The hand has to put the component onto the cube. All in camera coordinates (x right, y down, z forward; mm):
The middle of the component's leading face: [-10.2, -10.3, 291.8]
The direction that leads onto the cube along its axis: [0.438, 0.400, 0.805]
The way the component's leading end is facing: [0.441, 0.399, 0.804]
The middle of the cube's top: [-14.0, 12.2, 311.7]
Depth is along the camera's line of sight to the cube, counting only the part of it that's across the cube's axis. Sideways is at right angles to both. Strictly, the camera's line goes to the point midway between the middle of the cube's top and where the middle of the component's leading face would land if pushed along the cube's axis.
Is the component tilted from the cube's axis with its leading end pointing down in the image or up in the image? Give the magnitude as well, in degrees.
0°
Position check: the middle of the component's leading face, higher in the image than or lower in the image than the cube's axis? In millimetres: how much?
Higher, 19 mm
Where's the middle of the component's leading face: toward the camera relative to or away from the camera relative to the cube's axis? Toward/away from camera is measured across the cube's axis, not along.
Toward
